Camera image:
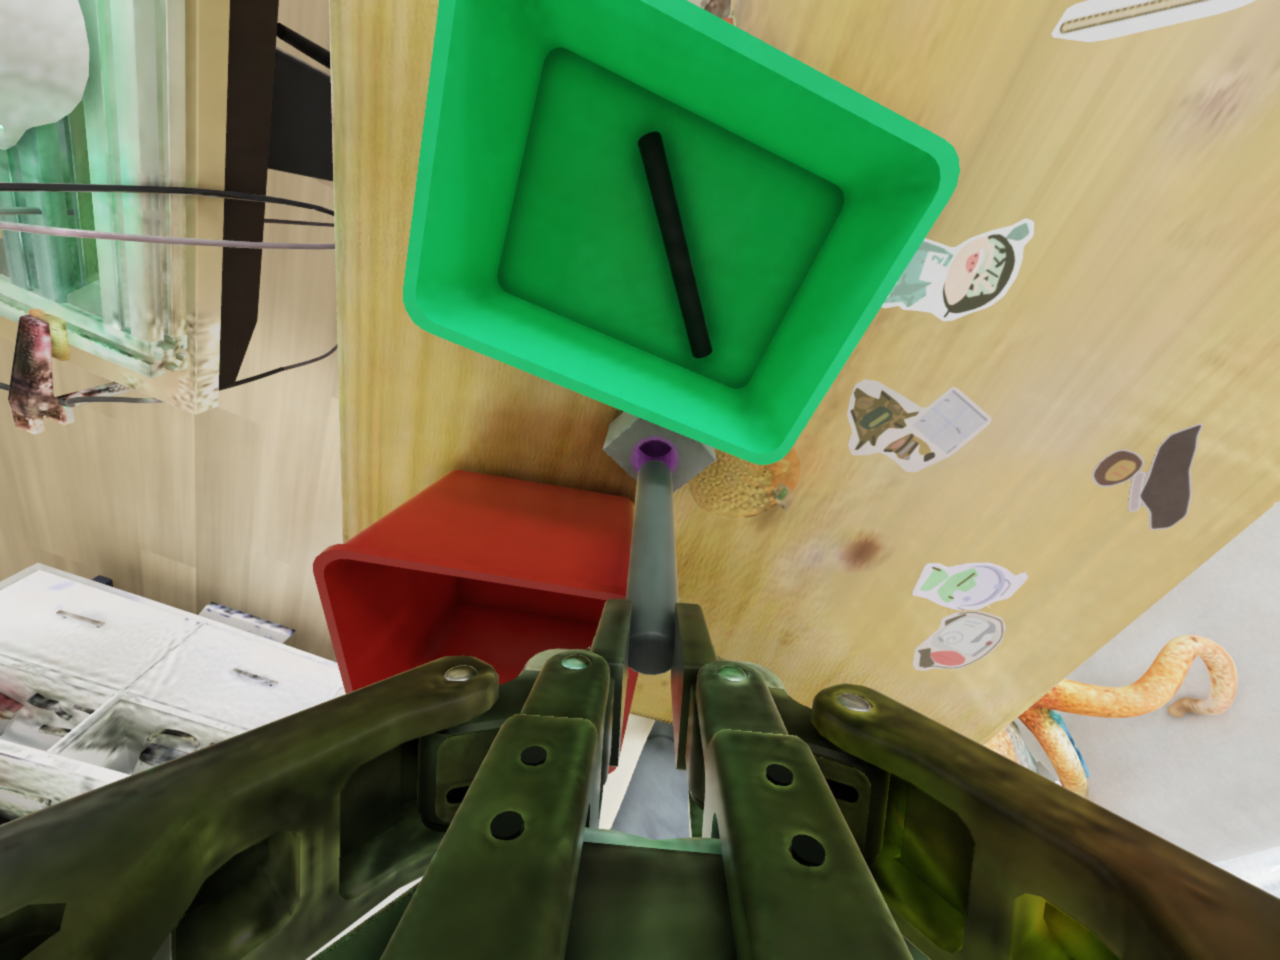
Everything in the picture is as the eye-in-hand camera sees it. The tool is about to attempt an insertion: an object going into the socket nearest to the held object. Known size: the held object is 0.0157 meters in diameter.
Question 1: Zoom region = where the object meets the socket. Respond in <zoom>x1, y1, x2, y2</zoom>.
<zoom>580, 440, 710, 570</zoom>
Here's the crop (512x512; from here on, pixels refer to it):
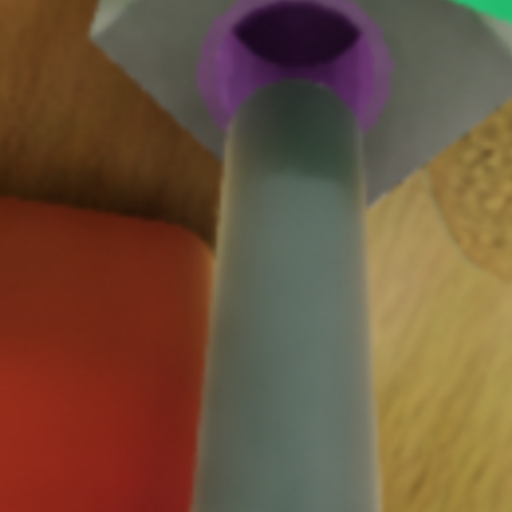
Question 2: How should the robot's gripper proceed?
Shift the object 3.8 mm nearer to the camera. Then push it straight in.
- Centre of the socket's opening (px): (294, 74)
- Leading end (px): (294, 133)
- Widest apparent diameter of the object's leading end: 133 px
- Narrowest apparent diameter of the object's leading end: 117 px
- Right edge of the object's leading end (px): (361, 136)
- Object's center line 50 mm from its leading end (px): (289, 374)
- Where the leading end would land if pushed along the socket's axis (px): (295, 102)
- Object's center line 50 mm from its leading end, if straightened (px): (284, 384)
